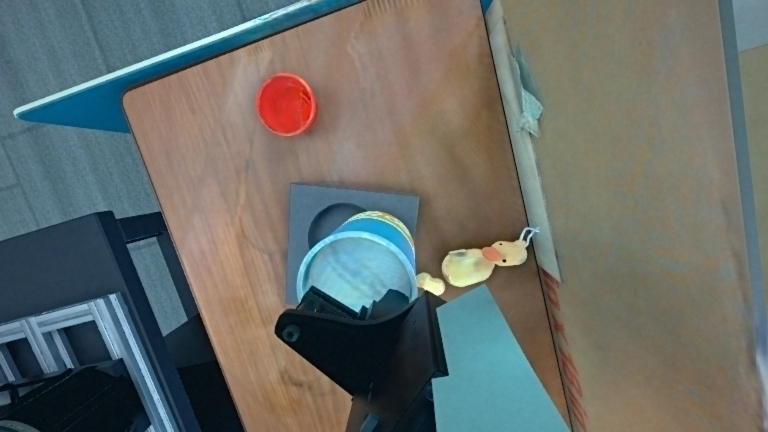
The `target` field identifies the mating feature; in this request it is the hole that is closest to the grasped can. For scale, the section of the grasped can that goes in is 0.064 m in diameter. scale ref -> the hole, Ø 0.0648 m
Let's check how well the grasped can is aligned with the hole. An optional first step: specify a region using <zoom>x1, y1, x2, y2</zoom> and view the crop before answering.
<zoom>270, 130, 510, 370</zoom>
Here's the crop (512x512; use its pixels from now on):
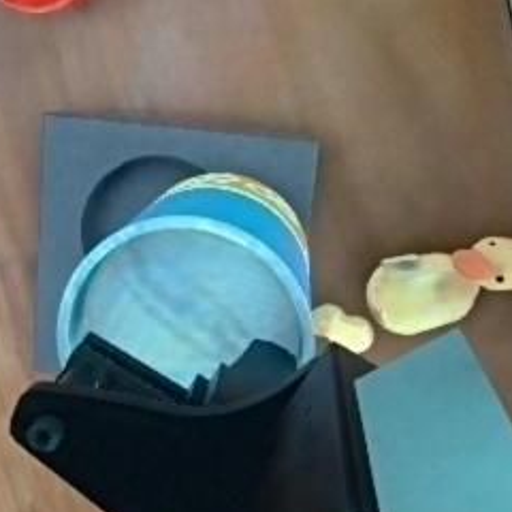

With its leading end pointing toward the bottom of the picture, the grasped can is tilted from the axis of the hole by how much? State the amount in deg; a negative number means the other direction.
0

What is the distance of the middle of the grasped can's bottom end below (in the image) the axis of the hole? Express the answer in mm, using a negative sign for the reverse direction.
3.7

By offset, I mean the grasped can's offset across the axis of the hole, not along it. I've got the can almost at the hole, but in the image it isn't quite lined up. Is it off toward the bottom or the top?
bottom

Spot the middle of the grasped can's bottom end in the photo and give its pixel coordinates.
[221, 258]

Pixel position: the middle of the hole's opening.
[159, 235]

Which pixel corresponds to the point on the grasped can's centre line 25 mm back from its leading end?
[212, 279]

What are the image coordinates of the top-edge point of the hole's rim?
[157, 155]

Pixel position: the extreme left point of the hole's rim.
[80, 233]

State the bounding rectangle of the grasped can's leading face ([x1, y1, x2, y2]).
[136, 173, 308, 339]

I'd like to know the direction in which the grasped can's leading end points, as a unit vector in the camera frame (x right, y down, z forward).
[0.09, -0.16, 0.98]

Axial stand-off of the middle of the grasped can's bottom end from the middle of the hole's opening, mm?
Hard to tell from this far: probably 0 to 26 mm. A closer look would help.

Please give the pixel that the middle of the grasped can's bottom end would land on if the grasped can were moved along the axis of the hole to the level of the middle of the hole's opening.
[227, 246]

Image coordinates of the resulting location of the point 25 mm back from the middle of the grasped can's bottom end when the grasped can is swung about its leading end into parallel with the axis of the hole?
[212, 279]
